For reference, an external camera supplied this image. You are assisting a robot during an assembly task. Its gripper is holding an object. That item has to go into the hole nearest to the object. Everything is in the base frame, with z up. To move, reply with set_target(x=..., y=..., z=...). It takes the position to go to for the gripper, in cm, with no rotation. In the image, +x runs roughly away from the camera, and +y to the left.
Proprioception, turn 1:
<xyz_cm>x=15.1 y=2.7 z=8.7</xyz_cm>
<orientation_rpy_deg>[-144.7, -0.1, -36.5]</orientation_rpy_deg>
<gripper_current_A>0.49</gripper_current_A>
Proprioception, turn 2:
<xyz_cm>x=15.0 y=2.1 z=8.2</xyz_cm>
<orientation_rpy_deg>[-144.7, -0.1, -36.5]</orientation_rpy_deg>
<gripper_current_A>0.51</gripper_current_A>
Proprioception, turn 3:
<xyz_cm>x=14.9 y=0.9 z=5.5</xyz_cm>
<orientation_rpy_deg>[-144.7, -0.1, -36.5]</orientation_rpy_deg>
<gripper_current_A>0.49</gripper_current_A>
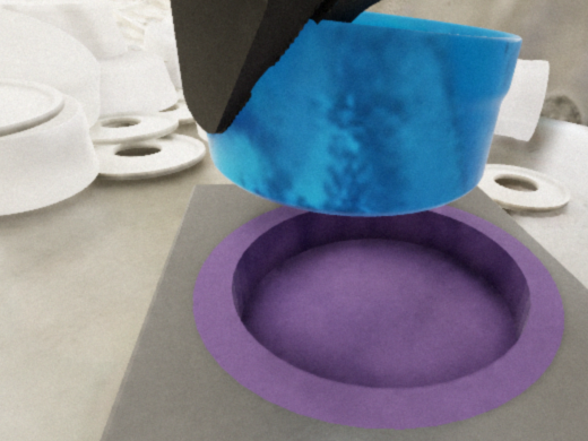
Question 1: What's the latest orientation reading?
[-144.7, -0.1, -36.5]
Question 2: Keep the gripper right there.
set_target(x=14.9, y=0.9, z=5.5)
